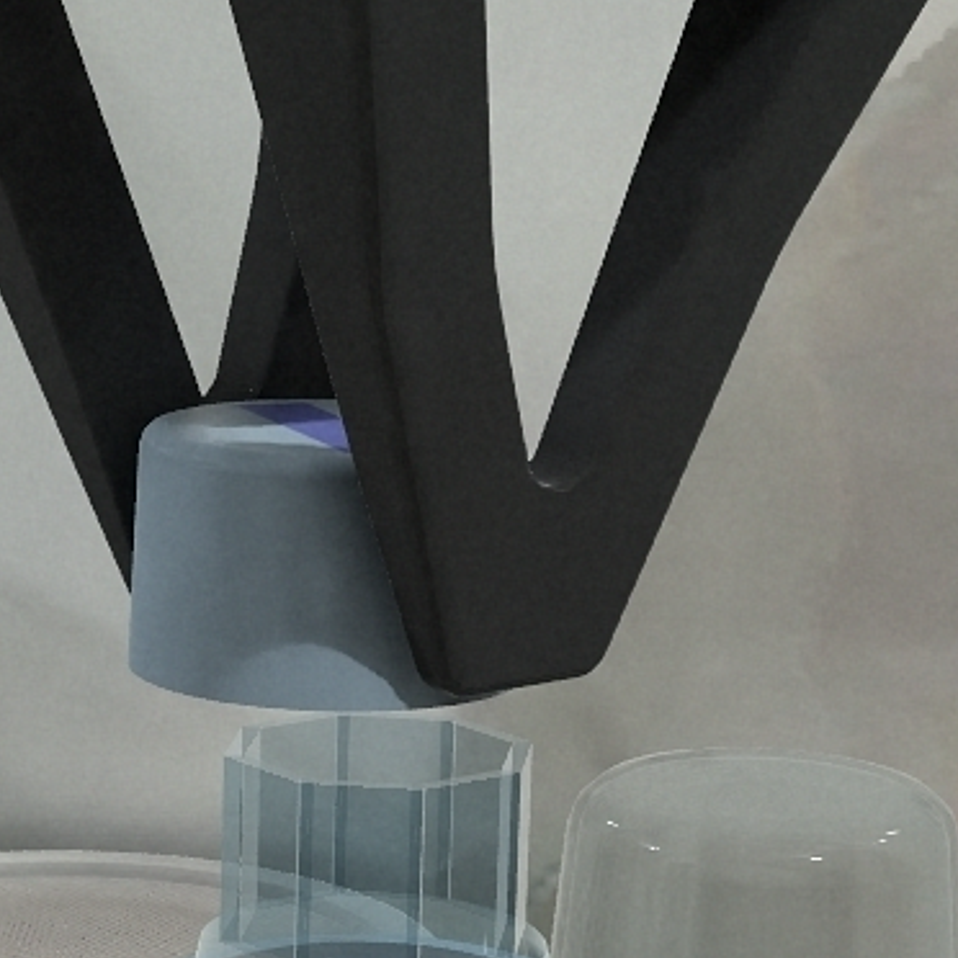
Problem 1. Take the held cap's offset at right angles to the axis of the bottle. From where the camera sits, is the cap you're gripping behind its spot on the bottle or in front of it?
Behind

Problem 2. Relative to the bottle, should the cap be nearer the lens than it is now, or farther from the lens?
Nearer

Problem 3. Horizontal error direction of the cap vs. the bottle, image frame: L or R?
L
